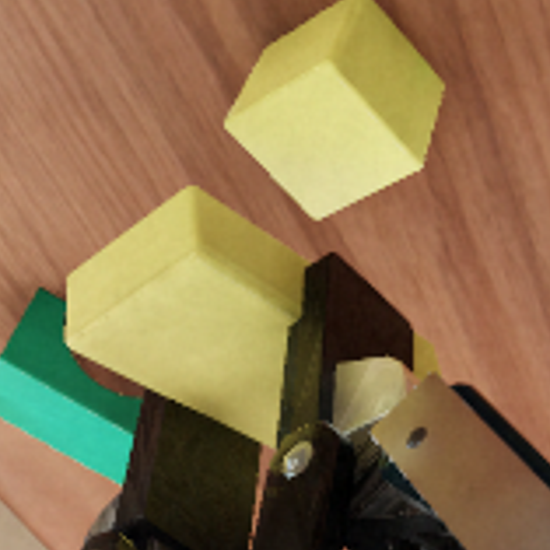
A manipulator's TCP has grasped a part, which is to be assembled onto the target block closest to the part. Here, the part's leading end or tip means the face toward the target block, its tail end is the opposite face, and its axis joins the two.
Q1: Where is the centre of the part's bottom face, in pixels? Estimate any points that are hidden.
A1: [261, 311]
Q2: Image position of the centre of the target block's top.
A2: [320, 147]
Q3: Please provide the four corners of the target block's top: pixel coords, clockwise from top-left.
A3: [219, 125], [328, 58], [424, 171], [313, 226]
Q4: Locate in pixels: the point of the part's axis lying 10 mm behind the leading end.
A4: [266, 360]
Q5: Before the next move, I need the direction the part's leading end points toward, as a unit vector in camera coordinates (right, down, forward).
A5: [-0.14, -0.74, 0.66]
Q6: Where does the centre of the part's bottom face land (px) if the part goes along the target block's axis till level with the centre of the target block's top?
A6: [322, 158]
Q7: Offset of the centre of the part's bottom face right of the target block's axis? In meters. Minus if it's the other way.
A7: +0.001
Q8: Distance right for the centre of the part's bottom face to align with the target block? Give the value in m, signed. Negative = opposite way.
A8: -0.001
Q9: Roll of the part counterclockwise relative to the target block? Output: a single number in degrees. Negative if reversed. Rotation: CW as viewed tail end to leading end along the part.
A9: -1
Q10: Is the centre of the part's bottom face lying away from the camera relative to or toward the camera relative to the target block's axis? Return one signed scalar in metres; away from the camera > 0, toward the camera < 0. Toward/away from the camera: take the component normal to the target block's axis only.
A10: +0.002
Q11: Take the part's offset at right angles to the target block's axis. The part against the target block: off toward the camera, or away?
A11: away
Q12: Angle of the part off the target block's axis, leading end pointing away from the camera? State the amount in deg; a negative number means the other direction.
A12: 0
